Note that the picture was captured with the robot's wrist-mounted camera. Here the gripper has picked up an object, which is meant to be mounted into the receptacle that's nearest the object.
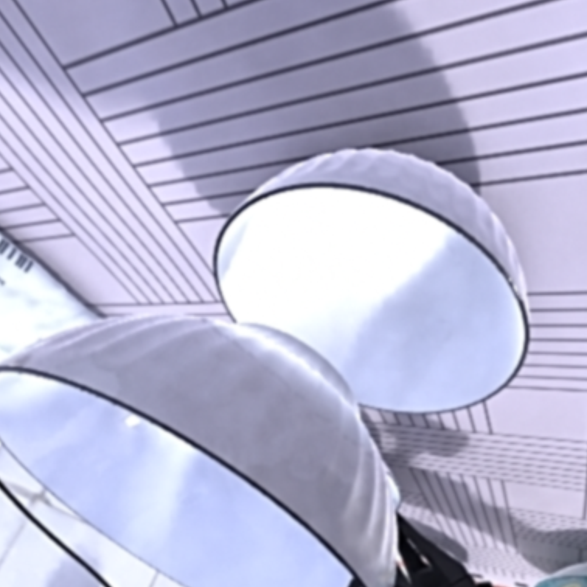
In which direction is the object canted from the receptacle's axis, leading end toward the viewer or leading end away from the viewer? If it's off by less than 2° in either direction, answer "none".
Away
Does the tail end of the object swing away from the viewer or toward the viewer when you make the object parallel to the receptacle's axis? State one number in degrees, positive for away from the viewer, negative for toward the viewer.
7
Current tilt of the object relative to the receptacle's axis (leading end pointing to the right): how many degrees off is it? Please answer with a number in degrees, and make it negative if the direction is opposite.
10
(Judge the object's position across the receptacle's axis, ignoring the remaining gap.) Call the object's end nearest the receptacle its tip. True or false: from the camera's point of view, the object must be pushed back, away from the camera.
True
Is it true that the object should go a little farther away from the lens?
Yes
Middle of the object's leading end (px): [283, 392]
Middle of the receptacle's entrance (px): [363, 327]
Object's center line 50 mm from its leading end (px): [191, 521]
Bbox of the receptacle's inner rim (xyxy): [217, 190, 523, 412]
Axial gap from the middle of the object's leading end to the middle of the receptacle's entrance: 41 mm
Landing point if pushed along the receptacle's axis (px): [324, 296]
